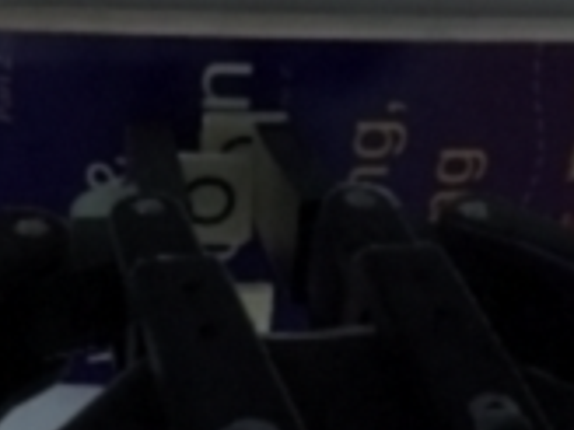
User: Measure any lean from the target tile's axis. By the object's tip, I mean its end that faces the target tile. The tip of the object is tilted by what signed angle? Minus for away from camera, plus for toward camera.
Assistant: -15°
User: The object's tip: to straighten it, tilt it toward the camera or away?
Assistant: Toward, by 15°.
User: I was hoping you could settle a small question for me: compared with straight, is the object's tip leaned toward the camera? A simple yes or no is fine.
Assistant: No
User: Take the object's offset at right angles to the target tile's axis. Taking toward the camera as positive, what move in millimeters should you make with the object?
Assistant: 2 mm
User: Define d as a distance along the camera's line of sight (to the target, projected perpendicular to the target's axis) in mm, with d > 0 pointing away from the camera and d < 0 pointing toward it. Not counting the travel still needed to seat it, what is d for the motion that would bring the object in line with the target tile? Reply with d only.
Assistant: -2
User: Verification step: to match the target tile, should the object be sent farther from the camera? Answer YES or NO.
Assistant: NO
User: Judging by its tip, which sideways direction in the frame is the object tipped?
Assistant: Left
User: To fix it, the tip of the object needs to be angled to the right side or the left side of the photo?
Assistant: It needs to be angled to the right side.
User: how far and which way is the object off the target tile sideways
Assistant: 10 mm left
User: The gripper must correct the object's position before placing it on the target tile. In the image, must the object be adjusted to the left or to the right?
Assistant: To the right
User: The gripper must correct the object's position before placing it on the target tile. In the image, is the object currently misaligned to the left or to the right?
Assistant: To the left
